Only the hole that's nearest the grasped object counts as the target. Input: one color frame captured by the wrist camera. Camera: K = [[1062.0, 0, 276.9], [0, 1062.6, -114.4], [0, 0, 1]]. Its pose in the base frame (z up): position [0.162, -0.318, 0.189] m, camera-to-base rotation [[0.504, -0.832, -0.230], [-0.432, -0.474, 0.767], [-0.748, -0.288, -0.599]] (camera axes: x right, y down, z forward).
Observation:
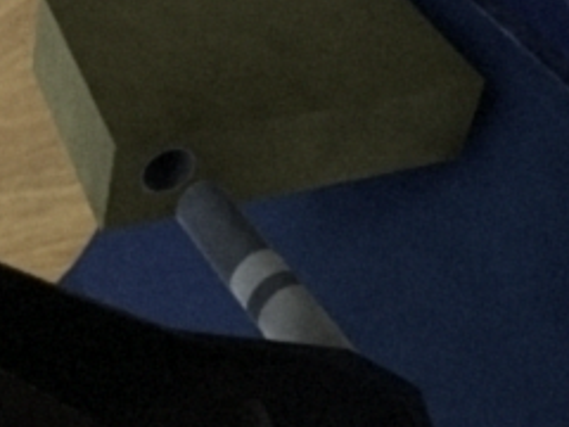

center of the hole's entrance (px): x=168, y=170
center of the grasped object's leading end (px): x=198, y=200
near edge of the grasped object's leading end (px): x=190, y=184
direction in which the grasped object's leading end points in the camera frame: [-0.54, -0.40, 0.74]
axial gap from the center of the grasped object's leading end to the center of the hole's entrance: 15 mm
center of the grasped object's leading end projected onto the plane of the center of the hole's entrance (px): x=167, y=142
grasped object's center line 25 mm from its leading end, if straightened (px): x=261, y=317

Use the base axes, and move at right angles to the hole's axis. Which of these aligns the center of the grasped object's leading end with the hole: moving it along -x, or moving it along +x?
-x

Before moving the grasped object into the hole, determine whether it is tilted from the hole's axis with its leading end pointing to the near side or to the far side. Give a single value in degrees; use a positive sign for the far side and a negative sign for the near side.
1

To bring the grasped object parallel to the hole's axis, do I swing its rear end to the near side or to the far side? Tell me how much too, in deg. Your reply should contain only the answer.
far side, 1°

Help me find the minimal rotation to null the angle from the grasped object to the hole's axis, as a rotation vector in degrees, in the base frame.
[-4, 0, -6]

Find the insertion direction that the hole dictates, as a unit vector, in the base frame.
[0.00, 1.00, 0.00]

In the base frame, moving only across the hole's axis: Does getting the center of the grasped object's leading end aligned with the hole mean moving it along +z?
no

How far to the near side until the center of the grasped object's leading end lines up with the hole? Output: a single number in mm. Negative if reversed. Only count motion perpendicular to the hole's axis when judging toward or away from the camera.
-6

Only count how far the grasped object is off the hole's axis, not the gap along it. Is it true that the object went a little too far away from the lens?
No
